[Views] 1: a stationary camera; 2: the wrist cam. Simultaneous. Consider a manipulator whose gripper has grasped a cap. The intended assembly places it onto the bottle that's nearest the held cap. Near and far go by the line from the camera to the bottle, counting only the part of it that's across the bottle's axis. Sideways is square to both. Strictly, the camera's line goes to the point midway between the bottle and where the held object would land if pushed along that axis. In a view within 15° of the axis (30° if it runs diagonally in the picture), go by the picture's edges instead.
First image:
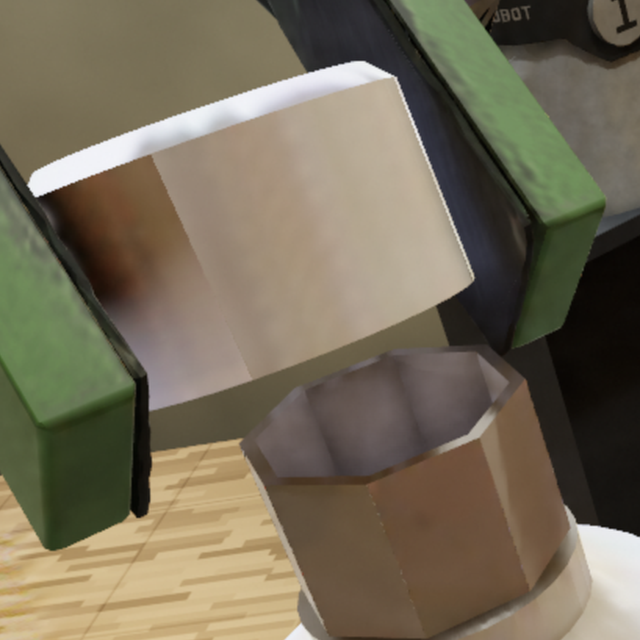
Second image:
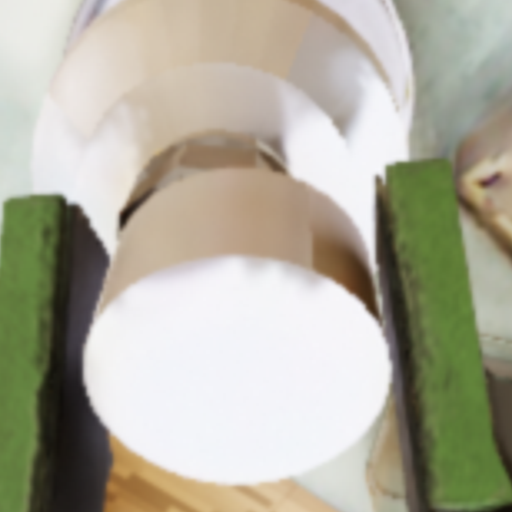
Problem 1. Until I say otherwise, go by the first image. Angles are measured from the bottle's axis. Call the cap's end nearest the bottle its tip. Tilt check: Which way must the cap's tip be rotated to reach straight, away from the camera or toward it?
The tip must be rotated 16° away from the camera.
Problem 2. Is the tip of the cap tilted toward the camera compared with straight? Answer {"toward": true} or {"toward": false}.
{"toward": true}
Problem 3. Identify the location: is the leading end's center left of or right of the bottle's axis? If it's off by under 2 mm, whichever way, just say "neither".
left
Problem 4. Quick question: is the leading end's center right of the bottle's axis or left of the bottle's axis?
left
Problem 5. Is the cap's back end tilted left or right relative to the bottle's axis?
left
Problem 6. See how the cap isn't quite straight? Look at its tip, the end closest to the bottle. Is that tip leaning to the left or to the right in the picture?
Right
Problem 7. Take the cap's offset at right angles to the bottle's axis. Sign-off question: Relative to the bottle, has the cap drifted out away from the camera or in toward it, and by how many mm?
In toward the camera, 1.3 mm
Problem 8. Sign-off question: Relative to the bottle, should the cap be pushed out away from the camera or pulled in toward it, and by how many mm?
Out away from the camera, 1.3 mm
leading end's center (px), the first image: [301, 342]
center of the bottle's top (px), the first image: [381, 411]
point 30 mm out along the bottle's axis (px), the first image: [265, 99]
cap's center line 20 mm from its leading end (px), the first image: [205, 122]
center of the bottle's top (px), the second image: [210, 259]
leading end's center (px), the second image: [243, 280]
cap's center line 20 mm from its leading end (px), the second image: [238, 391]
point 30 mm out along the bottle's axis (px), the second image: [195, 353]
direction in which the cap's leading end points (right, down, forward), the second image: [-0.03, -0.54, 0.84]
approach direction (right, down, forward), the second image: [-0.06, -0.30, 0.95]
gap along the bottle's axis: 9.4 mm
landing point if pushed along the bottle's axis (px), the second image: [244, 257]
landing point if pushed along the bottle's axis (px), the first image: [336, 432]
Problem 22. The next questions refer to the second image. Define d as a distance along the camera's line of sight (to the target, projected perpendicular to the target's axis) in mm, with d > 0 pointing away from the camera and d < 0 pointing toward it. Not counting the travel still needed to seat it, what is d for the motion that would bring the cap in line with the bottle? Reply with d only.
0.7
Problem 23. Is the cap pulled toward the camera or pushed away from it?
pulled
